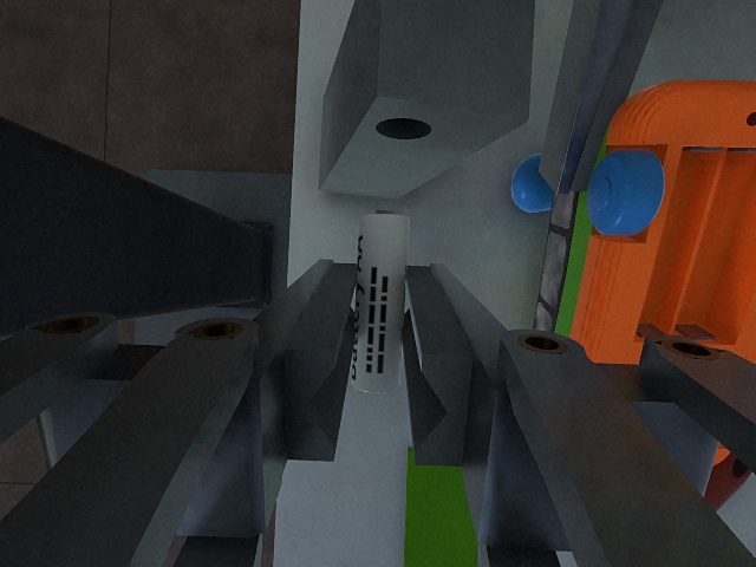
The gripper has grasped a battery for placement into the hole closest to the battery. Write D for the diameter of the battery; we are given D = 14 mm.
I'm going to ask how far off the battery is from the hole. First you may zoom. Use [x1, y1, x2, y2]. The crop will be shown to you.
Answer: [180, 40, 580, 440]
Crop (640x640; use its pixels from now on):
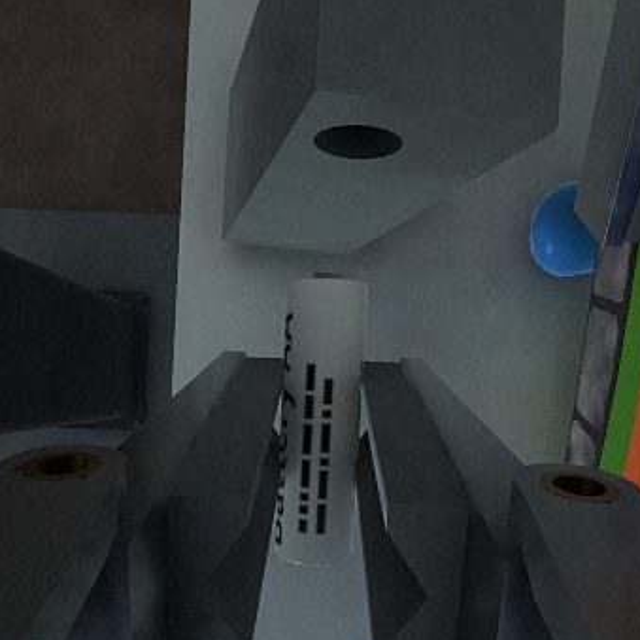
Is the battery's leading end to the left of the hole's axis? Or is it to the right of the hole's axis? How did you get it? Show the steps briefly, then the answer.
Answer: Leading end at (328, 273), hole at (357, 143)
Gap along the axis ≈ 21.7 mm
Pushed straight in, it lands at (335, 148)
Its miss has a component of 22.3 px to the left
Scale that way ≈ 5.84 px/mm
Offset = 22.3 / 5.84 = 3.8 mm
=> Left
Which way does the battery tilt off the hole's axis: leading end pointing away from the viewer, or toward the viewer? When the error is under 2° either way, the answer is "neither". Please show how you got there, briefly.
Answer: If it were straight, the battery would be seen about 80° from end-on
It's seen about 86° from end-on
Its tail end leans 86 - 80 = 6° away from the viewer, so its leading end points toward the viewer
=> Toward
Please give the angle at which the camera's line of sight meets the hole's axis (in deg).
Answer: 69°
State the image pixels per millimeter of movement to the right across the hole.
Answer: 5.9
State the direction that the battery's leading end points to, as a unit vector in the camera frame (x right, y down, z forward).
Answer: [0.05, -0.99, -0.10]
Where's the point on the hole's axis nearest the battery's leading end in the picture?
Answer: (350, 271)
